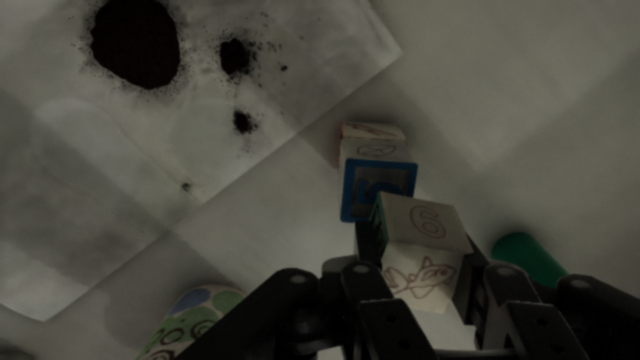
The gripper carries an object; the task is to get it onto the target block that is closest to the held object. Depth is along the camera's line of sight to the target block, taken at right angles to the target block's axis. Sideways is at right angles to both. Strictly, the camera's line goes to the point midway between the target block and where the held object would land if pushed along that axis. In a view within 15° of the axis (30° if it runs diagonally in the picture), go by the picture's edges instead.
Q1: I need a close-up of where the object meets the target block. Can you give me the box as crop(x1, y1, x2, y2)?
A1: crop(290, 70, 520, 300)
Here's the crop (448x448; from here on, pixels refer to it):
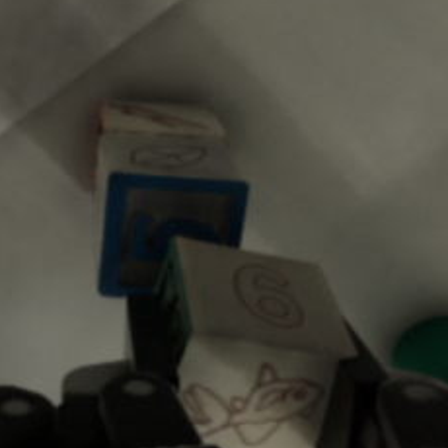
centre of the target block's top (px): [171, 241]
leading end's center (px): [222, 305]
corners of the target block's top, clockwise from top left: [108, 171], [252, 181], [230, 305], [95, 297]
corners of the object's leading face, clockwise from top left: [174, 233], [317, 261], [266, 370], [134, 346]
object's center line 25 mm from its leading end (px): [244, 390]
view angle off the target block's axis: 25 deg
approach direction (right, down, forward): [0.00, -0.38, 0.92]

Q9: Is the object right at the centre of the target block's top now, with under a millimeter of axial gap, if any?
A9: no
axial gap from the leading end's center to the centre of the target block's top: 10 mm
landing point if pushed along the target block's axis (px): [214, 284]
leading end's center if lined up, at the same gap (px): [177, 260]

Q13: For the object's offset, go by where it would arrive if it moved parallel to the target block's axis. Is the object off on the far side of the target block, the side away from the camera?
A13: Yes

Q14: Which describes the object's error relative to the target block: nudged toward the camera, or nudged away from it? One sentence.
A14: It's nudged away from the camera.

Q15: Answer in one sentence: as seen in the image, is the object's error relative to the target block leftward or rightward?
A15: Its error is rightward.

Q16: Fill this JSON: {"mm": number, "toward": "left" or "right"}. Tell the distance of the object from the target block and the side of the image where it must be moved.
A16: {"mm": 6, "toward": "left"}

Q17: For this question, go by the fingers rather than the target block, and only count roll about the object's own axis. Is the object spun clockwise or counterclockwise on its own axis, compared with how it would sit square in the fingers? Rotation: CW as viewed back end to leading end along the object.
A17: clockwise

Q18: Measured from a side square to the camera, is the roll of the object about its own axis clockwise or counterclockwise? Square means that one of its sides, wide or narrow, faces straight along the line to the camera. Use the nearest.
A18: clockwise

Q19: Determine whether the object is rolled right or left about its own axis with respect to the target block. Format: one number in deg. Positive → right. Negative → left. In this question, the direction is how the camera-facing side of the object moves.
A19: 8

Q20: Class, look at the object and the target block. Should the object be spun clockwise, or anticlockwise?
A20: anticlockwise

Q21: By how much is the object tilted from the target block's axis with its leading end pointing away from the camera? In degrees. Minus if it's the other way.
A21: -8

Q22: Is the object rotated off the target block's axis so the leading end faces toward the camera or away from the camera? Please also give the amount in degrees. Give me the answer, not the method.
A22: toward, 8 deg

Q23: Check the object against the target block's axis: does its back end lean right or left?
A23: left

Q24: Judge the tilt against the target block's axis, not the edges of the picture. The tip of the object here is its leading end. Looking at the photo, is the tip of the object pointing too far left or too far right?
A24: It's pointing too far right.
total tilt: 9 deg
